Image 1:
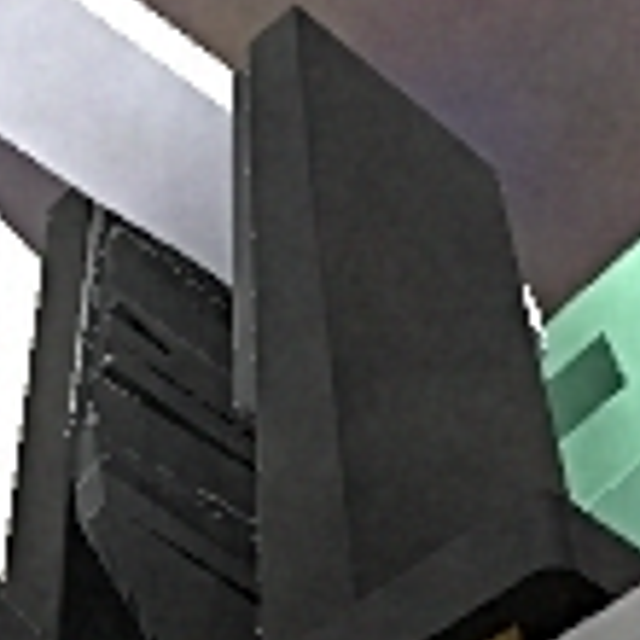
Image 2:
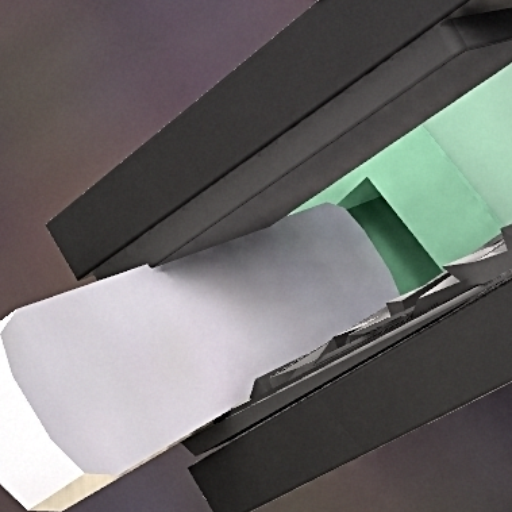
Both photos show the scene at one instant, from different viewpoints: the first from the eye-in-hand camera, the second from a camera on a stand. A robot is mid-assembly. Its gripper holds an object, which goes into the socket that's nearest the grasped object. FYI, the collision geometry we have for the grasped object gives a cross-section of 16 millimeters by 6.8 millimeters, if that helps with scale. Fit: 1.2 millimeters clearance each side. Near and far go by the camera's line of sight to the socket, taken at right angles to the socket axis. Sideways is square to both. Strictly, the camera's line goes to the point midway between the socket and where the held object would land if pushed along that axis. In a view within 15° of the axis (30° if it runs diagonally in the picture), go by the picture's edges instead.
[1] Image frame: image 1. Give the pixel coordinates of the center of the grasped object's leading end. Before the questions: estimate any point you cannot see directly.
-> [504, 370]
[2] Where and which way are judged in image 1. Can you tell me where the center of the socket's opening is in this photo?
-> [552, 411]
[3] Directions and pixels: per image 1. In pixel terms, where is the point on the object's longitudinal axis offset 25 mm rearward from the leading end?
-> [342, 261]
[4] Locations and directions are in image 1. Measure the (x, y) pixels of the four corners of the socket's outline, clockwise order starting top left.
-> [480, 437], [603, 331], [627, 383], [500, 491]
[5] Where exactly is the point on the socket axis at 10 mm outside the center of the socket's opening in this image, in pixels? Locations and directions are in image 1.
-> [491, 368]
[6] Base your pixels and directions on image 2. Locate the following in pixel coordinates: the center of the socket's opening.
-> [386, 252]
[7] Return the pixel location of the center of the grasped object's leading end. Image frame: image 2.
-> [356, 264]
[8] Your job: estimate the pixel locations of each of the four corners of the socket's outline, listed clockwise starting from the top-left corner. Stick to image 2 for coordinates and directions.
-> [320, 219], [367, 176], [455, 287], [405, 328]
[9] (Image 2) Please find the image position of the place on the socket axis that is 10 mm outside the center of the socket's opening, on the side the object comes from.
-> [355, 268]
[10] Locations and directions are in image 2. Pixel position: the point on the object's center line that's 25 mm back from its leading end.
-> [271, 303]
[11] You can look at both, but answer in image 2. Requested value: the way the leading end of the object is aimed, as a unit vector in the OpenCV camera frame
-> [0.40, -0.17, 0.90]
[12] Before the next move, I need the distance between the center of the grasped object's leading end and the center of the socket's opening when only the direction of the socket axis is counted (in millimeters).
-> 8
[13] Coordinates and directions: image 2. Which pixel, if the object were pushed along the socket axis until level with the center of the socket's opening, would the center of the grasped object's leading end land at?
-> [382, 251]
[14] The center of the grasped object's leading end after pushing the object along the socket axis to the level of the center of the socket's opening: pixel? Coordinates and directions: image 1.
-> [554, 406]
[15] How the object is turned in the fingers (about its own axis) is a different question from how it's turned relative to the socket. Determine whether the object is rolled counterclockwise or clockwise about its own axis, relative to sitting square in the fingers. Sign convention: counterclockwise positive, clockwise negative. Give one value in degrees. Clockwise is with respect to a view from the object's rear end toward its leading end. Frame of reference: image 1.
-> 2
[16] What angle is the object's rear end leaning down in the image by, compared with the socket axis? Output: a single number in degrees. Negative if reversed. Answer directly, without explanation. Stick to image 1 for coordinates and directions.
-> 1
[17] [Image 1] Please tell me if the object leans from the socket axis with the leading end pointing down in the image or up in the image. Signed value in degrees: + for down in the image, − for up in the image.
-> -1
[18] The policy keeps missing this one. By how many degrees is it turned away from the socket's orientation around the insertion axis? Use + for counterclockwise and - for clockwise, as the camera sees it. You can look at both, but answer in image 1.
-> -7°
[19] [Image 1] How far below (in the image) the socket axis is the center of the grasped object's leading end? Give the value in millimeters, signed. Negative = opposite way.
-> -1
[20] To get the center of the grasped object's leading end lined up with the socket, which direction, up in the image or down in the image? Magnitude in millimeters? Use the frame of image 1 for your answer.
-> 1 mm down
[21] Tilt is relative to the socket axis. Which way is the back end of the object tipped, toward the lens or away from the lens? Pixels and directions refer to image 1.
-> Toward the lens
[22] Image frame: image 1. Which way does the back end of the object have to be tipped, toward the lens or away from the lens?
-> Away from the lens
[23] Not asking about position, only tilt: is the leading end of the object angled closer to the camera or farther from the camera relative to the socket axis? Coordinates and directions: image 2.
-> Farther
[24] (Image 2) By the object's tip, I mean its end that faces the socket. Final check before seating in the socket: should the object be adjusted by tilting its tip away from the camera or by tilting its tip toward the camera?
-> It should be adjusted by tilting its tip 3° toward the camera.
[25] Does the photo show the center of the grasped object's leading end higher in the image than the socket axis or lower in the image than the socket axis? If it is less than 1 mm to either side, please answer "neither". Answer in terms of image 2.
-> neither
